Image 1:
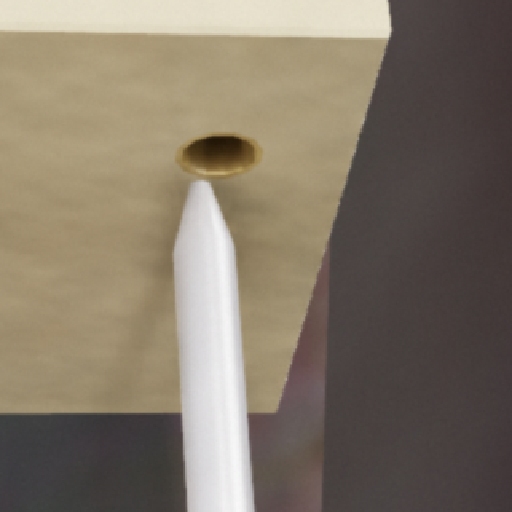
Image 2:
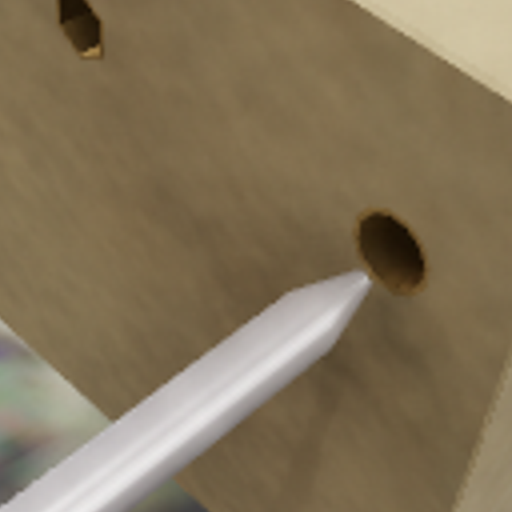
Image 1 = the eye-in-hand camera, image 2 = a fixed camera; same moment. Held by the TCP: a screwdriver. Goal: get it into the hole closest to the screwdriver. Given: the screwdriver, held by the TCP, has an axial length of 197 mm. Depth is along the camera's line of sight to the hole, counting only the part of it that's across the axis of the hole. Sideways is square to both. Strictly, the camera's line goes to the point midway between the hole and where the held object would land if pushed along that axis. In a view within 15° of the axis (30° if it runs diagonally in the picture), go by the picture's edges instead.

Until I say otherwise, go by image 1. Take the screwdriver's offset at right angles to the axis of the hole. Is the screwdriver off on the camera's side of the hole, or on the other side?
the other side
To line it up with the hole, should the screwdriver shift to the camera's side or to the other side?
the camera's side
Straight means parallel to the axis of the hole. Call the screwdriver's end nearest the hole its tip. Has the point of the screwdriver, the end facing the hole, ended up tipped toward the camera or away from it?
Toward the camera
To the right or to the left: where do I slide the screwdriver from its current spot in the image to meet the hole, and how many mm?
To the right, 2 mm
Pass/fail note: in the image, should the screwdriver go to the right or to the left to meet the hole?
To the right
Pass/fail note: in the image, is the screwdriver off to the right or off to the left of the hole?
Off to the left
